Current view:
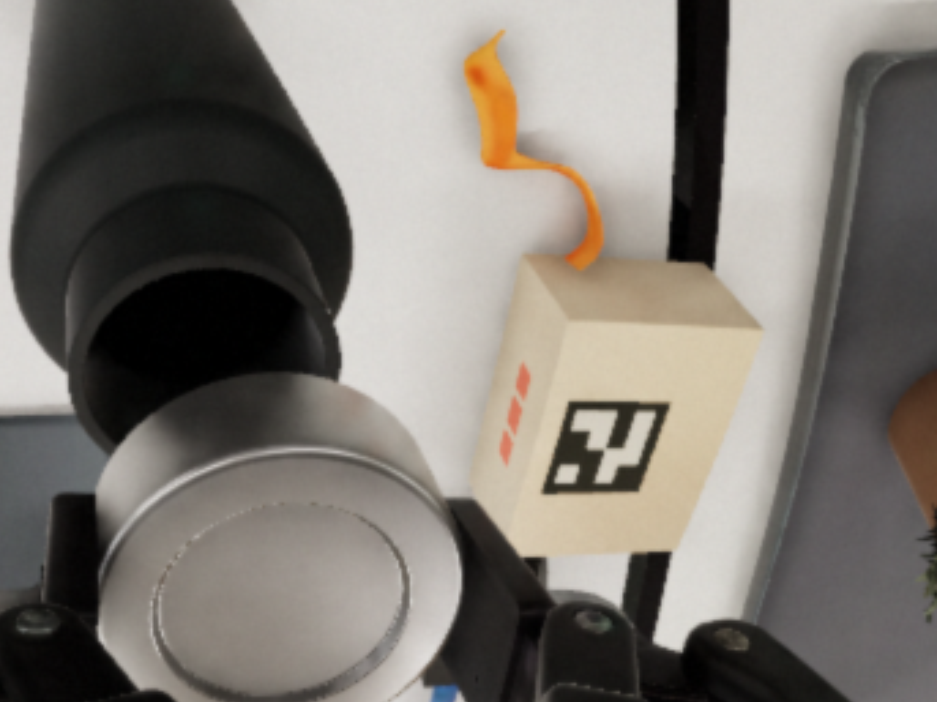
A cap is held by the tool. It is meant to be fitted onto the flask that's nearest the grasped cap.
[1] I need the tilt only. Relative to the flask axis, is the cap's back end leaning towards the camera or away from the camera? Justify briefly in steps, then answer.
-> Leading end at [263, 526]
20 mm back along its center line: [281, 605]
If it were straight, that would be at [282, 616]
The difference has a component of 10.8 px towards the camera
At about 4.58 px/mm, that's 10.8 / 4.58 = 2.4 mm
Its back end leans asin(2.4 / 20) = 7° that way, so its leading end points away from the camera
Answer: towards
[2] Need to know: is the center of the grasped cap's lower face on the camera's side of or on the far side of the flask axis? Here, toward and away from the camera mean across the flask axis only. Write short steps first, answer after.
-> Leading end at [263, 526], flask at [205, 377]
Gap along the axis ≈ 27.2 mm
Pushed straight on, it lands at [241, 426]
Its miss has a component of 55.6 px away from the camera
Scale that way ≈ 4.56 px/mm
Offset = 55.6 / 4.56 = 12.2 mm
Answer: far side
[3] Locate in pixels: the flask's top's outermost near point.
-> [178, 255]
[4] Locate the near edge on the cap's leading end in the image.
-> [233, 374]
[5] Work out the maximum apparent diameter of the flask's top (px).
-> 276 px
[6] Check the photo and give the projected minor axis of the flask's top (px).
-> 228 px
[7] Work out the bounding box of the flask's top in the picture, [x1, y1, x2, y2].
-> [67, 253, 341, 483]
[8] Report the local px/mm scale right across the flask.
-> 5.7
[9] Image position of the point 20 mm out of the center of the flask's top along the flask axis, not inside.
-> [218, 447]
